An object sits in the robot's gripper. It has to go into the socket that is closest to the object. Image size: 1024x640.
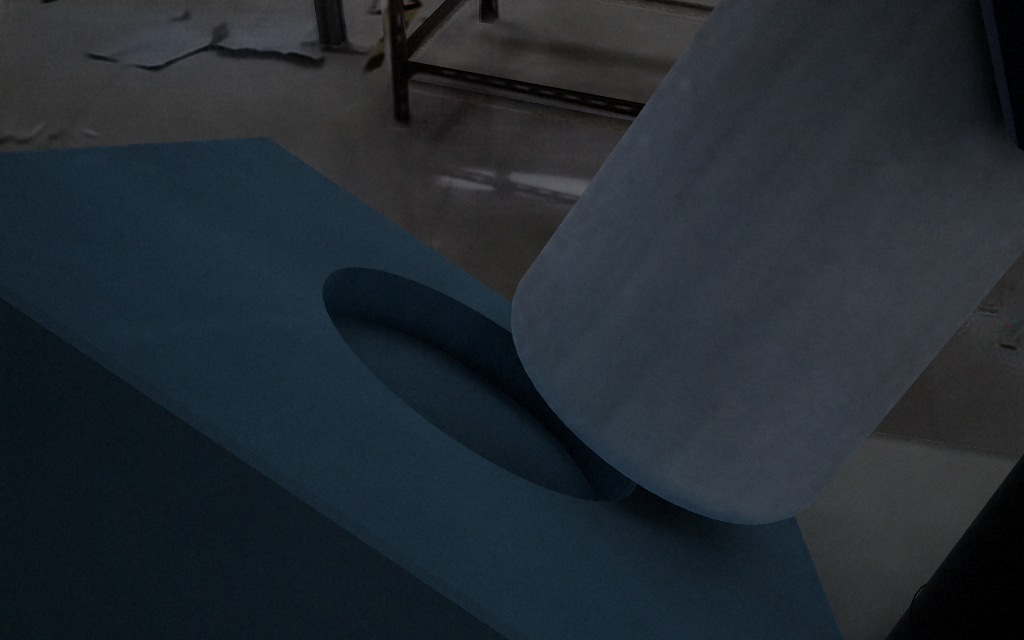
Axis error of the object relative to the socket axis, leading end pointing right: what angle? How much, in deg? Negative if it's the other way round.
1

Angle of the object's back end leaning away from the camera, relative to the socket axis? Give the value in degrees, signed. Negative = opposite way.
-14

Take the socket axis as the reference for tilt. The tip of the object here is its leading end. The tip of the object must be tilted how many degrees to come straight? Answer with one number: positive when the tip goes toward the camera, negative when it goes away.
+14°
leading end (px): (654, 395)
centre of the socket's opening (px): (486, 374)
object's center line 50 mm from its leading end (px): (858, 131)
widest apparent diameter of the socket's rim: 373 px
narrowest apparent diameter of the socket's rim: 119 px
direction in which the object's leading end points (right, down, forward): [-0.47, 0.74, 0.48]
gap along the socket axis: 11.7 mm
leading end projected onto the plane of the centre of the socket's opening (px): (612, 451)
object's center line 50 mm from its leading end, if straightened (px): (856, 128)
